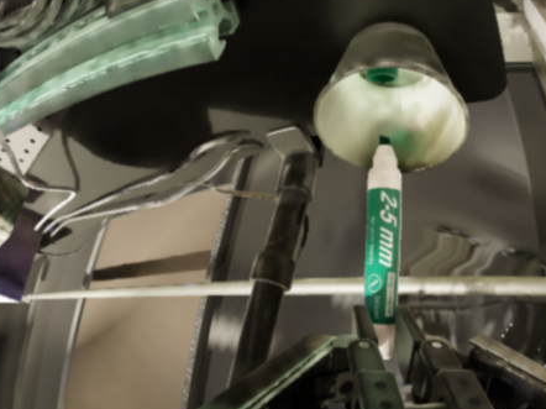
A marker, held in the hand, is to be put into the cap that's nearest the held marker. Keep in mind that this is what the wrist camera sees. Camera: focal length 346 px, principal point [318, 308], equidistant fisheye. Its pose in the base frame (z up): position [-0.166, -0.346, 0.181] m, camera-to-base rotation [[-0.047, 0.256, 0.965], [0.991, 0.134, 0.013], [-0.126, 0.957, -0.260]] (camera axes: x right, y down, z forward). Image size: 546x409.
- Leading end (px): [383, 135]
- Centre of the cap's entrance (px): [382, 78]
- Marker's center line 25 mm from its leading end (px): [383, 180]
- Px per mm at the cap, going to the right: 2.0
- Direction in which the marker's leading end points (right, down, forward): [0.04, -0.99, -0.10]
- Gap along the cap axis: 30 mm
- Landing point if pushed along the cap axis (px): [382, 82]
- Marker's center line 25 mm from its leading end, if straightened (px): [383, 182]
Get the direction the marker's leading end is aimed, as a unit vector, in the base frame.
[-0.35, -0.09, -0.93]
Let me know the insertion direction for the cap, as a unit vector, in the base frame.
[-0.55, -0.14, -0.82]
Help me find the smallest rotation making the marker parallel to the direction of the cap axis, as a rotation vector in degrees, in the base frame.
[-3, 13, 0]
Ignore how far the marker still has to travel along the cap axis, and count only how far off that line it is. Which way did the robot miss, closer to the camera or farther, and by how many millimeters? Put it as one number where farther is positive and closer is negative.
+7 mm
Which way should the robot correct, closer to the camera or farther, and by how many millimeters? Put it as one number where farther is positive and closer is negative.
-7 mm
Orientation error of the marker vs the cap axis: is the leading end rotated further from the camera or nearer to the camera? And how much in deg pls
13° further
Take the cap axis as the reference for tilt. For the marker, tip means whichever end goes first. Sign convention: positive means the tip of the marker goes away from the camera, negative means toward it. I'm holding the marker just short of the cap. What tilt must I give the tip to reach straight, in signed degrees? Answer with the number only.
-13
